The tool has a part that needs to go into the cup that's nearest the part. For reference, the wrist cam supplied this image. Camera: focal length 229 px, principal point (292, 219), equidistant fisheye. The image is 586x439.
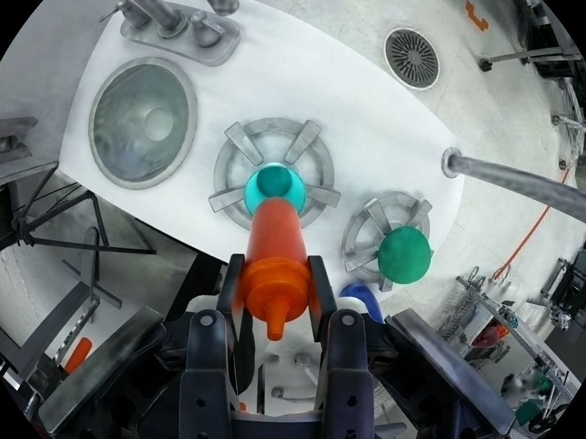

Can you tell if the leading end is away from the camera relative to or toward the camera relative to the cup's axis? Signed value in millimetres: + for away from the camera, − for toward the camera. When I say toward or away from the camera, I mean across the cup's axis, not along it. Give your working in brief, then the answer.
Leading end at (275, 218), cup at (274, 196)
Gap along the axis ≈ 2.2 mm
Pushed straight in, it lands at (275, 217)
Its miss has a component of 20.8 px away from the camera
Scale that way ≈ 1.23 px/mm
Offset = 20.8 / 1.23 = 16.9 mm
=> +16.9

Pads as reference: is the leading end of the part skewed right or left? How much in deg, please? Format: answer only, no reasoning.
left, 2°

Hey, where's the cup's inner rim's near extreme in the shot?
(273, 166)

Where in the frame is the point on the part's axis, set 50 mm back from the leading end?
(278, 248)

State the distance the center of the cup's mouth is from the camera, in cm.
17.6 cm

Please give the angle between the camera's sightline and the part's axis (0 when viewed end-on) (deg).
20°

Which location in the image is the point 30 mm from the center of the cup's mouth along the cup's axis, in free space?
(275, 208)

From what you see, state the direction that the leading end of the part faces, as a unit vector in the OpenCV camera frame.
[-0.10, -0.35, 0.93]

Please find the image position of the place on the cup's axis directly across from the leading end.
(275, 197)
